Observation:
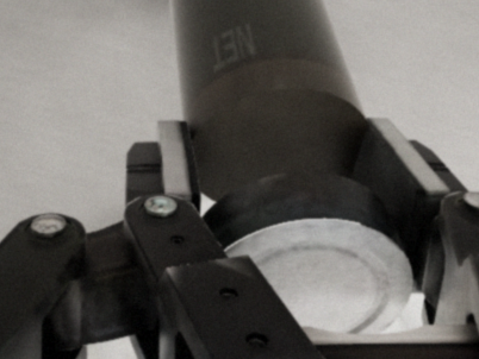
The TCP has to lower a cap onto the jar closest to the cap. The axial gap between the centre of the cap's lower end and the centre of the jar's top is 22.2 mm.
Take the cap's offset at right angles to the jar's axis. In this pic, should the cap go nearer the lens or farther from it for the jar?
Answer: Nearer

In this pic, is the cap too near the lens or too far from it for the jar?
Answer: Too far

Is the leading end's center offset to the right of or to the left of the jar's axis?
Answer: Left

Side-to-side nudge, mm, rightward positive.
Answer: 2 mm

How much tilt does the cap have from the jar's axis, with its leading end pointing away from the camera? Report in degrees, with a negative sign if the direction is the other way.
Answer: +7

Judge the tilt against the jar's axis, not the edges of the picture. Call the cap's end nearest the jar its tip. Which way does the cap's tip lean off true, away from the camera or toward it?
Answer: Away

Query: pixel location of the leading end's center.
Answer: [289, 246]

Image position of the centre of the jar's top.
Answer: [278, 156]

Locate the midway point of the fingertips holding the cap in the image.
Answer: [266, 154]

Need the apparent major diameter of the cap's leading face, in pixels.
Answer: 206 px

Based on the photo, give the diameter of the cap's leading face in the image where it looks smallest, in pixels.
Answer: 135 px

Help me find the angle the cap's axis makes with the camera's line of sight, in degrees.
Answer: 50°

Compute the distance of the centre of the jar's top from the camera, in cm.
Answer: 16.4 cm

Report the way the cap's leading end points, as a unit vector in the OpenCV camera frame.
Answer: [-0.04, -0.60, 0.80]

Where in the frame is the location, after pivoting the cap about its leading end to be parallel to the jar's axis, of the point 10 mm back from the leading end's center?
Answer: [299, 291]

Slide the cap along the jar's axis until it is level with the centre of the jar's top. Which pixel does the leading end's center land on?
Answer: [271, 163]

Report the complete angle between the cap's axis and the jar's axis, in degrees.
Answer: 7°
